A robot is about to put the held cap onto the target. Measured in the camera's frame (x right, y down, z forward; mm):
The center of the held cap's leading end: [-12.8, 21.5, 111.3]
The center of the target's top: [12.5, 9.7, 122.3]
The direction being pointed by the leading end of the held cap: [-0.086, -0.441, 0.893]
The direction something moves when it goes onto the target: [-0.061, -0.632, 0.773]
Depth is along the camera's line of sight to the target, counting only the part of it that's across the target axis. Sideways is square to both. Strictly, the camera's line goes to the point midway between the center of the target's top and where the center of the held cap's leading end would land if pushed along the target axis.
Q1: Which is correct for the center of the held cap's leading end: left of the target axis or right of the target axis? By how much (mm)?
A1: Left, 26.4 mm
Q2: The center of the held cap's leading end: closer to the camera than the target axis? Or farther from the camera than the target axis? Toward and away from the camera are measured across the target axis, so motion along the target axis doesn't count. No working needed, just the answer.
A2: Farther
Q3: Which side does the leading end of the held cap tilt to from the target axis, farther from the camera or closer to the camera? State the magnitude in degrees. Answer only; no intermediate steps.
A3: Farther, 12.9 degrees
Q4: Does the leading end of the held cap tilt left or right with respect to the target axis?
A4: Left
